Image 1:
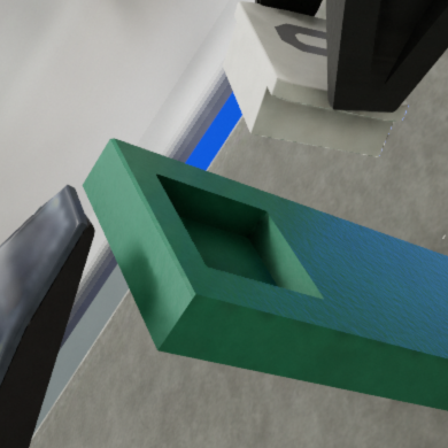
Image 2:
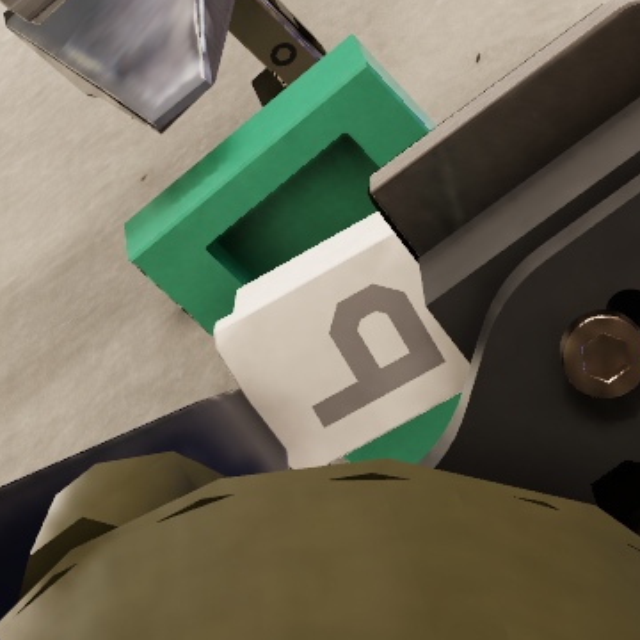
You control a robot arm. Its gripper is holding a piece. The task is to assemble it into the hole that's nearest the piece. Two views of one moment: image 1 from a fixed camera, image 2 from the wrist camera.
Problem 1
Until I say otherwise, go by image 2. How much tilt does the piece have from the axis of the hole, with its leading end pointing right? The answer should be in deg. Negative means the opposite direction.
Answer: 5

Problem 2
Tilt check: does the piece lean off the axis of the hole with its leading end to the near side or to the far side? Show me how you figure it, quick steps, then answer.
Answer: Leading end at (356, 318)
10 mm back along its center line: (358, 347)
If it were straight, that would be at (371, 362)
The difference has a component of 17.1 px to the near side
At about 6.83 px/mm, that's 17.1 / 6.83 = 2.5 mm
Its rear end leans asin(2.5 / 10) = 14° that way, so its leading end points to the far side
Answer: far side

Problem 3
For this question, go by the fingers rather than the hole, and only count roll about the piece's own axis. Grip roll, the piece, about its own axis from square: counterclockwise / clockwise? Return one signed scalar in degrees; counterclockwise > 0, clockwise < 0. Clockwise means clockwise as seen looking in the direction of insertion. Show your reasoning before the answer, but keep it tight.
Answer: Across its leading end, its midline runs from (278, 360) to (434, 274)
Square in the fingers, that would run from (284, 369) to (427, 265)
So it's rolled about 7° clockwise
Answer: -7

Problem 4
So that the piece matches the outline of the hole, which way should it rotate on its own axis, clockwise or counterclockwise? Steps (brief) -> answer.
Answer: Across its leading end, its midline runs from (278, 360) to (434, 274)
Matched to the hole, that would run from (288, 373) to (424, 262)
So it's rolled about 10° clockwise
Answer: counterclockwise

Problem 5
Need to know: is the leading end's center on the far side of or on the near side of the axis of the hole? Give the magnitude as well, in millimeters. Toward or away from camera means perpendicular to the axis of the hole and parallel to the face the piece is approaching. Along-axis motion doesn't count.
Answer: near side, 3.6 mm

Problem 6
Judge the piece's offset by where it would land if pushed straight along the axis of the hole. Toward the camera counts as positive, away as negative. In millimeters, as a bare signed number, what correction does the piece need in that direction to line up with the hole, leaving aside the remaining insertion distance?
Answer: -3.6
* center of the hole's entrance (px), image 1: (239, 236)
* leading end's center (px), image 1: (298, 111)
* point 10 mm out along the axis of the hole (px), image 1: (270, 190)
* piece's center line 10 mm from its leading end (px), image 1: (318, 56)
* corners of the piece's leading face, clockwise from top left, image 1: (221, 66), (339, 91), (379, 158), (249, 134)
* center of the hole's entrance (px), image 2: (330, 245)
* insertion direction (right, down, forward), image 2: [-0.16, -0.35, 0.92]
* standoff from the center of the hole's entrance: 24.3 mm
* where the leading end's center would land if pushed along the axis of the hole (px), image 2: (323, 225)
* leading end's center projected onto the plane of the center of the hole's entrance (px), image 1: (221, 226)
